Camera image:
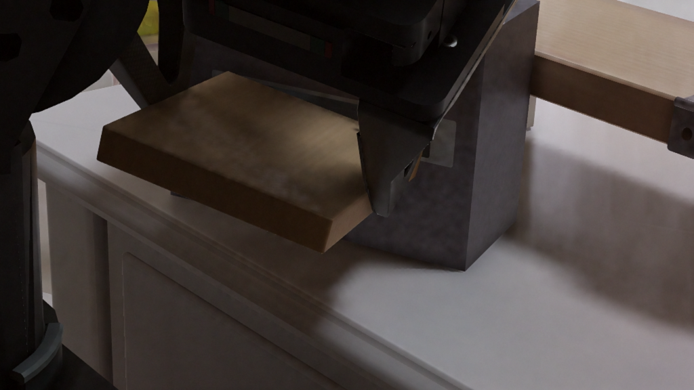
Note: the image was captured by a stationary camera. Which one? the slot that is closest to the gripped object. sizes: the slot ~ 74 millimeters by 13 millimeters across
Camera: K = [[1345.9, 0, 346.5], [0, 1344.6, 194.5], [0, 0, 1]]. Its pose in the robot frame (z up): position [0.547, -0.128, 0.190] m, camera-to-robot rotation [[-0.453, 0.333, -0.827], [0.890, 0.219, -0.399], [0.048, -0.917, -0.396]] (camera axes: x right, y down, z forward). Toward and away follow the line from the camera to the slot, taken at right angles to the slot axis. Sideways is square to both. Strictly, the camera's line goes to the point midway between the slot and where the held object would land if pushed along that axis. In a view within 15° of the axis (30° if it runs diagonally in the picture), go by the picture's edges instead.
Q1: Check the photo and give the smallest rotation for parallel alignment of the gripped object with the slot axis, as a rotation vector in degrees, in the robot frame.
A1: [0, 5, -6]

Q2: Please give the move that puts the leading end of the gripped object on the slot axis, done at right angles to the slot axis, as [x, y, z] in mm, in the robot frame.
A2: [0.0, 0.6, 0.7]

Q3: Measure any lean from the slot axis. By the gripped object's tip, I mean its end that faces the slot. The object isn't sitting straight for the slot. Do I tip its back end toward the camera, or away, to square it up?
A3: Away

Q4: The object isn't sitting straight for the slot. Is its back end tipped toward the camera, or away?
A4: Toward

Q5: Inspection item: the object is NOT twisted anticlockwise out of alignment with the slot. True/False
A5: True

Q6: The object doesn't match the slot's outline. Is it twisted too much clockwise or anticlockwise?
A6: clockwise

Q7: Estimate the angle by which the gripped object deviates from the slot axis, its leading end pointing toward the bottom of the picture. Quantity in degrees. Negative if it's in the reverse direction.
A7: 0.2

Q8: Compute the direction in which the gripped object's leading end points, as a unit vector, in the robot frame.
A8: [-0.99, -0.10, -0.08]

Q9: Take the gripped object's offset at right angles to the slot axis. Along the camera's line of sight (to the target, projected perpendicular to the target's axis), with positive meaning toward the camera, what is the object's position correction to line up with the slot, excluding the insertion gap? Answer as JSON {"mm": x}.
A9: {"mm": 0.9}

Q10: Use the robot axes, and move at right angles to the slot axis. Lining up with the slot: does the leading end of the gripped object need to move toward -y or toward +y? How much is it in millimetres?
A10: 0.6 mm +y

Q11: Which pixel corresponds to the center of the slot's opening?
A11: [328, 116]

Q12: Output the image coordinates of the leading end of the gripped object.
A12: [320, 122]

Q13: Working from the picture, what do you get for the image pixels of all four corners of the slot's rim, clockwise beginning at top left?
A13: [232, 77], [432, 120], [429, 158], [232, 113]

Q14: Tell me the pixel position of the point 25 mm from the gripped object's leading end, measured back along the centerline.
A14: [289, 141]

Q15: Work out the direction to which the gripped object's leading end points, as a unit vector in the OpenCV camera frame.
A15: [0.36, -0.27, 0.89]

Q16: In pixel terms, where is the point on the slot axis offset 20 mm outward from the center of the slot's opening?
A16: [299, 134]

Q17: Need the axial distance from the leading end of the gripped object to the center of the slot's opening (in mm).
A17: 4.7

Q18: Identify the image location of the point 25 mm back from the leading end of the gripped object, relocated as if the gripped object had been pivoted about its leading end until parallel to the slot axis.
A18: [282, 145]

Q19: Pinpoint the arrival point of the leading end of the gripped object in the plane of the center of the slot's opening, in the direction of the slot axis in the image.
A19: [326, 118]

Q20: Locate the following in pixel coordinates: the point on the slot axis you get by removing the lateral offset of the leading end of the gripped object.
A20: [321, 121]
